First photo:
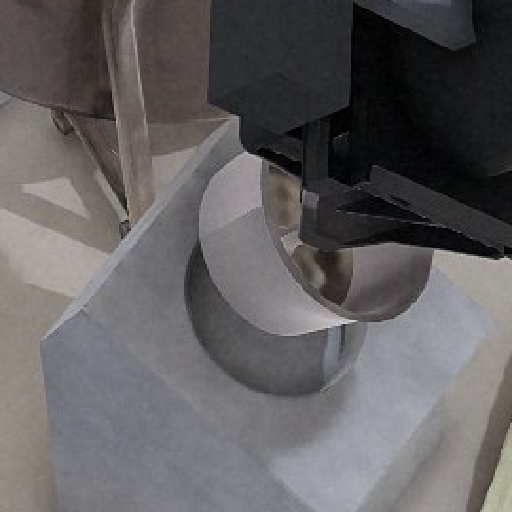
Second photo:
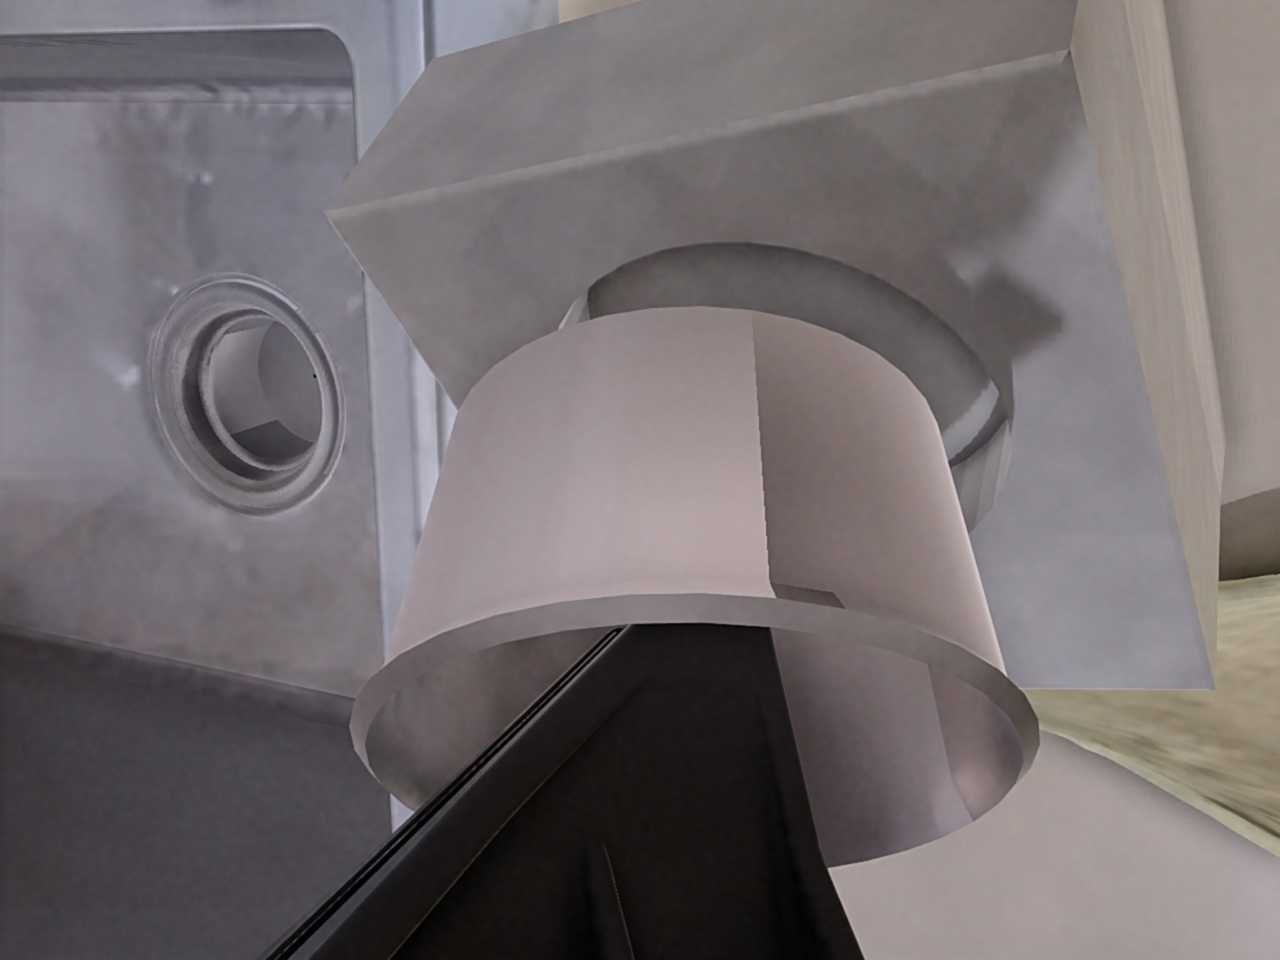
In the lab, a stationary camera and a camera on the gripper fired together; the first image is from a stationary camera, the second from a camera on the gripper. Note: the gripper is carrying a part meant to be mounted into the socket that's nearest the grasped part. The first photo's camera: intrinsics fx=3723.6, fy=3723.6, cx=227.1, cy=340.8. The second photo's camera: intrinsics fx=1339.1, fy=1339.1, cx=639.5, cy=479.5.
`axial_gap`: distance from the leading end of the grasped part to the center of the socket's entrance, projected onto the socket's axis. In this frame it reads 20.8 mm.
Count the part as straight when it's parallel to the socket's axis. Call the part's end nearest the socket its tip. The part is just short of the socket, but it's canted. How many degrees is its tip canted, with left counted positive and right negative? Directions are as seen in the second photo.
+16°
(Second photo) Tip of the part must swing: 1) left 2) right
2
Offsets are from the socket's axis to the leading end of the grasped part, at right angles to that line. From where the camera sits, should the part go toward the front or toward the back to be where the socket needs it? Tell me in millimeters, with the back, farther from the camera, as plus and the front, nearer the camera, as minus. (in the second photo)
+13 mm
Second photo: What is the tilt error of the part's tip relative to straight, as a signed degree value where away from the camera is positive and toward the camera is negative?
-4°
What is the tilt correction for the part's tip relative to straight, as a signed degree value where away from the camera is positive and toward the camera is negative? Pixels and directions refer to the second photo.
+4°
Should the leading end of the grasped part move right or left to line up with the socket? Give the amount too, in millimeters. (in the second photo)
Right, 7 mm
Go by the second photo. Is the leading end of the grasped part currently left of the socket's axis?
Yes
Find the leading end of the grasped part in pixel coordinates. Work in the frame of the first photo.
x=271, y=246
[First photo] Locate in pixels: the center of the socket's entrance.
x=277, y=300
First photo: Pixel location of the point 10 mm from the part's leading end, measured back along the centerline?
x=292, y=236
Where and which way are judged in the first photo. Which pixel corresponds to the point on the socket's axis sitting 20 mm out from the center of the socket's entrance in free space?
x=304, y=280
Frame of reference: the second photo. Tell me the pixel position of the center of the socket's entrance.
x=769, y=429
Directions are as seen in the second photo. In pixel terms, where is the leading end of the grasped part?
x=693, y=468
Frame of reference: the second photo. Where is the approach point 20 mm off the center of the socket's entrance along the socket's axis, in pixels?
x=732, y=544
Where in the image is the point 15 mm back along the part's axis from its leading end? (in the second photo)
x=692, y=581
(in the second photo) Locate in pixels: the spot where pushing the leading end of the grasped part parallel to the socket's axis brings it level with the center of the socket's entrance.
x=737, y=347
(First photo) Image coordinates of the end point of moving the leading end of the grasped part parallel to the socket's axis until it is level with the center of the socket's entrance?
x=243, y=266
